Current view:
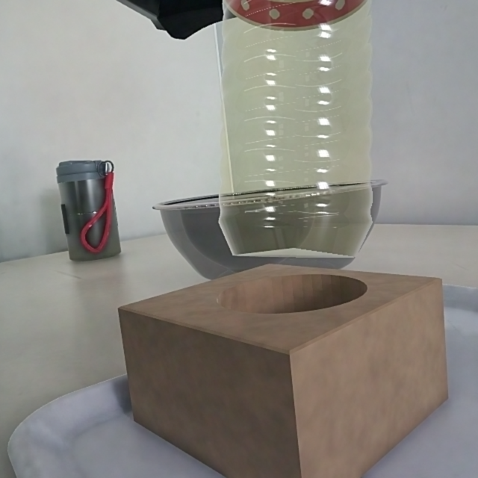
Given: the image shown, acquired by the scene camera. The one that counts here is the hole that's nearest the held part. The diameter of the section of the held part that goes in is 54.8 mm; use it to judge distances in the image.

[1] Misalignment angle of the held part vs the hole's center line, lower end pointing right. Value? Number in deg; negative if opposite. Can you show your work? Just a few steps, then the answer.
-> Lower end at (293, 256)
50 mm back along its center line: (295, 120)
If it were straight, that would be at (280, 115)
The difference has a component of 14.6 px right
At about 2.81 px/mm, that's 14.6 / 2.81 = 5.2 mm
Its upper end leans asin(5.2 / 50) = 6° that way, so its lower end points left
Answer: -6

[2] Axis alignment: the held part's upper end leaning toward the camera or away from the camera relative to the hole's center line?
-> Away

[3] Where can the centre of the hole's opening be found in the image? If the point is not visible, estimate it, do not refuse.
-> (290, 291)

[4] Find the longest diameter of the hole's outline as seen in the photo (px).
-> 151 px

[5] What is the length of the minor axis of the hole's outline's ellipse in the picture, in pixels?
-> 38 px

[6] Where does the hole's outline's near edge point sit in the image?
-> (291, 312)

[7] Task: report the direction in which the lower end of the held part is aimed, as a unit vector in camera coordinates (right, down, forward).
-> [-0.02, 1.00, -0.05]

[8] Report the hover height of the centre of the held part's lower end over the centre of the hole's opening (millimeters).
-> 13.7 mm

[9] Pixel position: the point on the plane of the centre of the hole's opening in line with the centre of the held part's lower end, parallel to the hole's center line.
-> (297, 293)

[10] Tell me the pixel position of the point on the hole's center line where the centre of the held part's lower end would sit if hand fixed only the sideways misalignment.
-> (287, 255)
